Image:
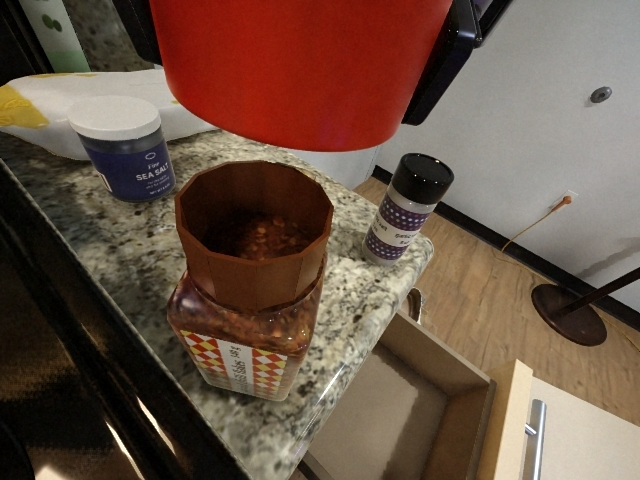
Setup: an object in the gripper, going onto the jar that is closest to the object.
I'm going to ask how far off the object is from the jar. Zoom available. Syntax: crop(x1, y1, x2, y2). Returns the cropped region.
crop(110, 0, 480, 370)
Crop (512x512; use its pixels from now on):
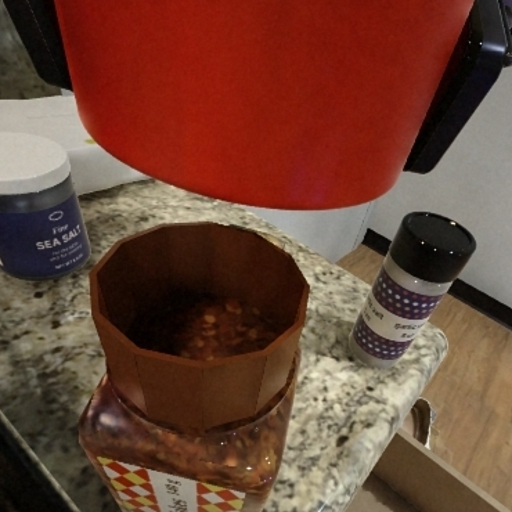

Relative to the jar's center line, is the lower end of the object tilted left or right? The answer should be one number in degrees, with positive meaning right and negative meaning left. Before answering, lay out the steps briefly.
Lower end at (251, 134)
10 mm back along its center line: (258, 68)
If it were straight, that would be at (257, 68)
The difference has a component of 0.8 px right
At about 6.3 px/mm, that's 0.8 / 6.3 = 0.1 mm
Its top leans asin(0.1 / 10) = 1° that way, so its lower end points left
So: -1

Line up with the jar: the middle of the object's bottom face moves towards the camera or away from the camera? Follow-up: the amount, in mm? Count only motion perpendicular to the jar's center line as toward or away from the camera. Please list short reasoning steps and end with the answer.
Lower end at (251, 134), jar at (206, 280)
Gap along the axis ≈ 30.1 mm
Pushed straight on, it lands at (239, 265)
Its miss has a component of 16.9 px away from the camera
Scale that way ≈ 2.7 px/mm
Offset = 16.9 / 2.7 = 6.3 mm
So: Towards, 6.3 mm

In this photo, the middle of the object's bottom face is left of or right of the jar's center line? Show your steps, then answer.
Lower end at (251, 134), jar at (206, 280)
Gap along the axis ≈ 30.1 mm
Pushed straight on, it lands at (239, 265)
Its miss has a component of 31.5 px right
Scale that way ≈ 4.28 px/mm
Offset = 31.5 / 4.28 = 7.4 mm
So: Right

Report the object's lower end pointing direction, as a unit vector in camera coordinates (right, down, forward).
[-0.20, 0.66, 0.73]

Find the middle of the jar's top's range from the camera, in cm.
8.3 cm
